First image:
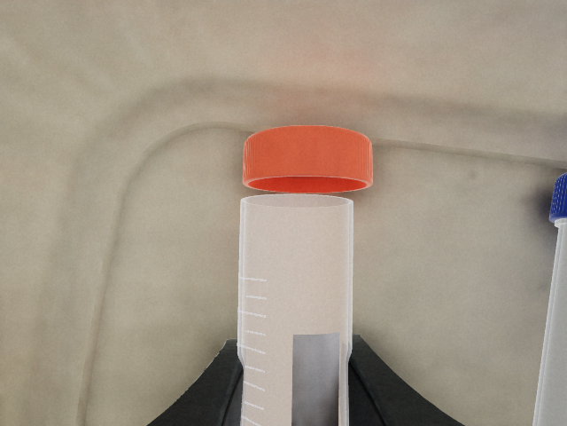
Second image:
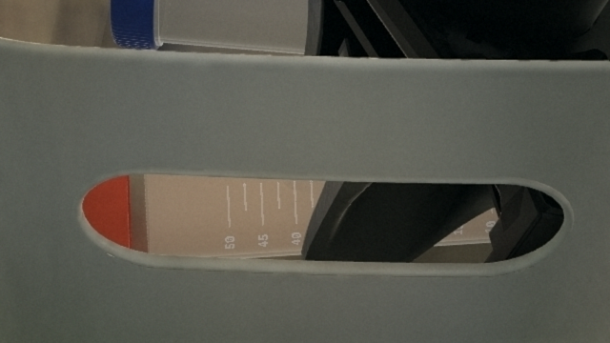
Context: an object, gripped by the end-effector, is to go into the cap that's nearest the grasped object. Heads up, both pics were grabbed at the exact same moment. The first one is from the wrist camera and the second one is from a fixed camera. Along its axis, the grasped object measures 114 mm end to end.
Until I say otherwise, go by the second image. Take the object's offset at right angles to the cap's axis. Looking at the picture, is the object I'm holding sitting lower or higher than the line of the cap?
lower
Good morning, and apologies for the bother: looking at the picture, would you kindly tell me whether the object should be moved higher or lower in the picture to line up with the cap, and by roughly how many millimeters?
Higher, by 1.0 mm
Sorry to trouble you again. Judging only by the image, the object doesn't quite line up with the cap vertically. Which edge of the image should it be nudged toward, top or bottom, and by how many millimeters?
Top, 1.0 mm
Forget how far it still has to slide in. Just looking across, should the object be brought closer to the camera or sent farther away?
farther away
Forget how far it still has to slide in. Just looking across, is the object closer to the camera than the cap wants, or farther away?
closer
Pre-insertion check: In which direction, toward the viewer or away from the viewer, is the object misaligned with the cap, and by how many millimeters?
Toward the viewer, 3.0 mm
